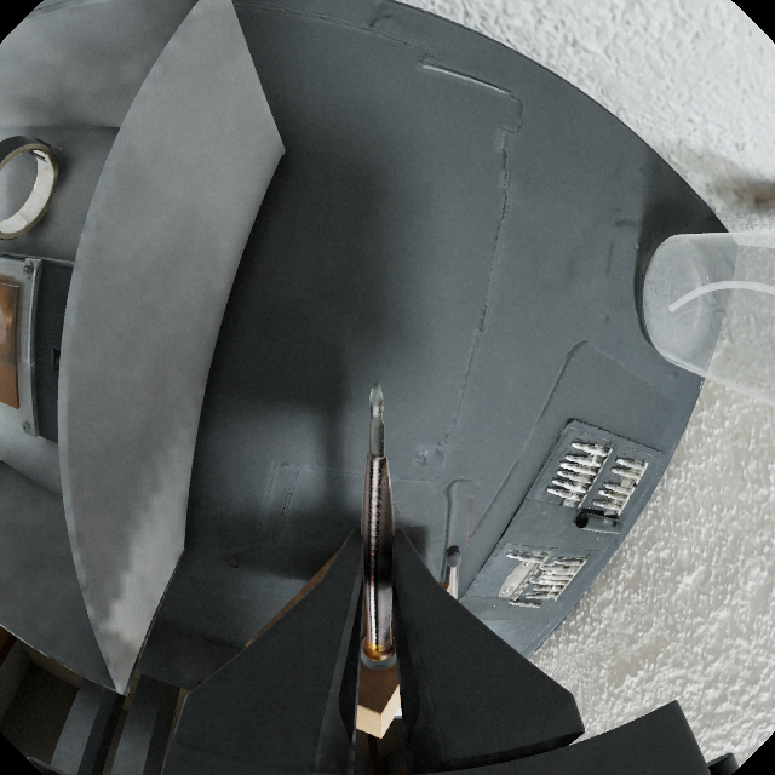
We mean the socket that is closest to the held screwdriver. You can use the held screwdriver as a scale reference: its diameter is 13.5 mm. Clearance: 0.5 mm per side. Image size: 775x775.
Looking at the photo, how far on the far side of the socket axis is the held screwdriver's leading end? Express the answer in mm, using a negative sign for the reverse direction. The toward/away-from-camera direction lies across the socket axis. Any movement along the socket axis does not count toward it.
1.5

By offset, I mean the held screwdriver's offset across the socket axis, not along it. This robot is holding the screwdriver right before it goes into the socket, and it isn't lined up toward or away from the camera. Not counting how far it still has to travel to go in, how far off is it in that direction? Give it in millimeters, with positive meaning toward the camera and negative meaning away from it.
-1.5 mm

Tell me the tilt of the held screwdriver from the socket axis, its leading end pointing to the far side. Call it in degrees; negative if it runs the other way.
-1

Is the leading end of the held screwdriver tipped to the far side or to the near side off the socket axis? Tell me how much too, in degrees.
1 degree to the near side
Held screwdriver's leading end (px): (379, 649)
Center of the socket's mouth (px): (379, 653)
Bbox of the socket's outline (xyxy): [360, 639, 397, 668]
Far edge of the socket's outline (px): (379, 639)
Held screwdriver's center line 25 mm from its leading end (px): (379, 613)
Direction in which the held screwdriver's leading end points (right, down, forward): [-0.01, 0.96, 0.27]
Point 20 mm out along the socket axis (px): (378, 626)
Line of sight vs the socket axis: 31 degrees
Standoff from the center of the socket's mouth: 1.0 mm
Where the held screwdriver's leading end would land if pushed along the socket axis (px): (379, 650)
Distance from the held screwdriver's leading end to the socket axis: 1.5 mm
